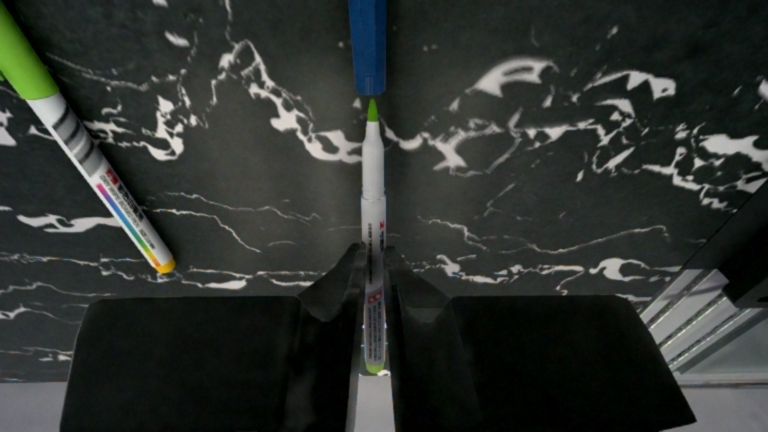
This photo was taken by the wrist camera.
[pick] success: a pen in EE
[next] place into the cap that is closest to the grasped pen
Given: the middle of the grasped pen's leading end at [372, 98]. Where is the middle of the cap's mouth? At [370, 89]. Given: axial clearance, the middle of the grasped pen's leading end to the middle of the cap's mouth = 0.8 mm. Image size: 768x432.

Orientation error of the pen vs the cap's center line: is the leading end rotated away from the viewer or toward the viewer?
away
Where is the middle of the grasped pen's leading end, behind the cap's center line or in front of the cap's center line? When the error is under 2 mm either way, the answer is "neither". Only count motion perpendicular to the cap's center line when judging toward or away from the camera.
in front
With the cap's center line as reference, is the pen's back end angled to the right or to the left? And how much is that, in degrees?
1° left
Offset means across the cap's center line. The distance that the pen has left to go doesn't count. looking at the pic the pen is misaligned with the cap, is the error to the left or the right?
to the right
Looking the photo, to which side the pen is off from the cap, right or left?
Right
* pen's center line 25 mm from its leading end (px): [373, 167]
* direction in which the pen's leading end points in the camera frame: [0.00, -0.89, -0.45]
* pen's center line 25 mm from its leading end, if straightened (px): [374, 159]
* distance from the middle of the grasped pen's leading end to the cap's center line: 6 mm
